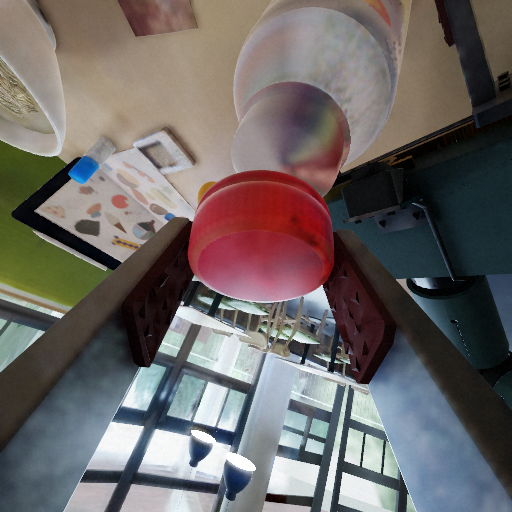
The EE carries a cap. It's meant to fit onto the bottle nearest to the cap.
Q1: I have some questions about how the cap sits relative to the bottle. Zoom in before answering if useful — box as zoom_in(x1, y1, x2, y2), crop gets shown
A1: zoom_in(130, 70, 370, 310)
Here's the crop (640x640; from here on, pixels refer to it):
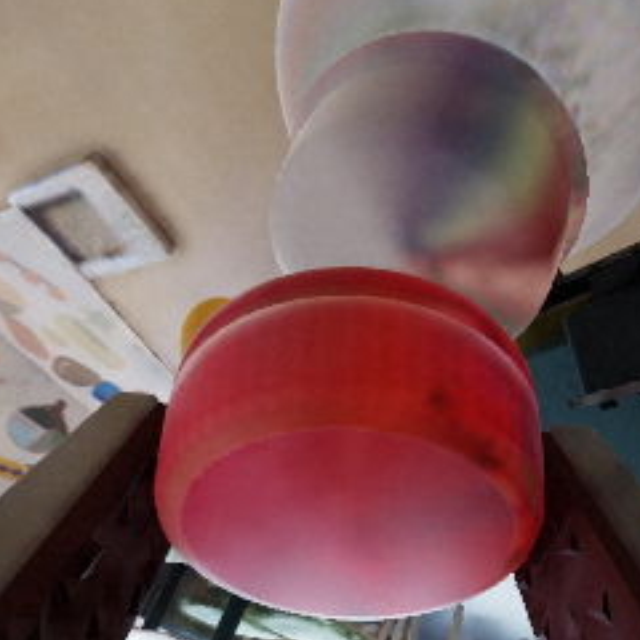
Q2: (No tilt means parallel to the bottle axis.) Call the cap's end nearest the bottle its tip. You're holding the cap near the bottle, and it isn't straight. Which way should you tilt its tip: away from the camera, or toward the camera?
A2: toward
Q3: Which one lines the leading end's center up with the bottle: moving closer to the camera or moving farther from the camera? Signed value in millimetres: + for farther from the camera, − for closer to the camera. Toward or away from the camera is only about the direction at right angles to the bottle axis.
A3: -4.8
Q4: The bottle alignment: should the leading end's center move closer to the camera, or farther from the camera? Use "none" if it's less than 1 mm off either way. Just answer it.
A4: Closer
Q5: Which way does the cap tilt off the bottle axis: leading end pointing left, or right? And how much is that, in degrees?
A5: 13° left
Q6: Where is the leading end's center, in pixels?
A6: x=352, y=420
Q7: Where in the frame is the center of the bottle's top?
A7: x=401, y=266
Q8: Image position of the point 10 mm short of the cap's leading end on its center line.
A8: x=348, y=486
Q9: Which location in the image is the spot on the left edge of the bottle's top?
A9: x=267, y=210
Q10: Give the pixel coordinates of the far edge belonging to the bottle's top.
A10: x=368, y=351
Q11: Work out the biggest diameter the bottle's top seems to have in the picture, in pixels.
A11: 293
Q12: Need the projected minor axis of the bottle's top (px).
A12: 226
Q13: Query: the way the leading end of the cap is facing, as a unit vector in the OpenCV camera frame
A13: [0.06, -0.80, 0.60]
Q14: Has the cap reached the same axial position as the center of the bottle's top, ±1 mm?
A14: No
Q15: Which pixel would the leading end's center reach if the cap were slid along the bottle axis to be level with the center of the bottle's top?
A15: x=401, y=296
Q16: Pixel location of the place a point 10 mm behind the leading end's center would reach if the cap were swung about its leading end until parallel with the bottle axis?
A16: x=324, y=491
